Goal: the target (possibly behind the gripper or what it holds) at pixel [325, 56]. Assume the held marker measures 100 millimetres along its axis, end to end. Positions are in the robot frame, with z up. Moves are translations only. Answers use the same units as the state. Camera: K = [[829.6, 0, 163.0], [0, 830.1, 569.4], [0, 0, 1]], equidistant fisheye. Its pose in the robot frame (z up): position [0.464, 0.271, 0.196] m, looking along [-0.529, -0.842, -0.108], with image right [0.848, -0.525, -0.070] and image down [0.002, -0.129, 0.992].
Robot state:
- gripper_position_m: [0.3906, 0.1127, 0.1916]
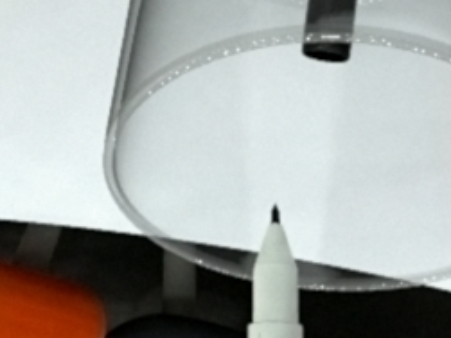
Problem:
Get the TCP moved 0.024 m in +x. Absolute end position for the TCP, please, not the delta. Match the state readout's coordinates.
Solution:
[0.4146, 0.1127, 0.1916]
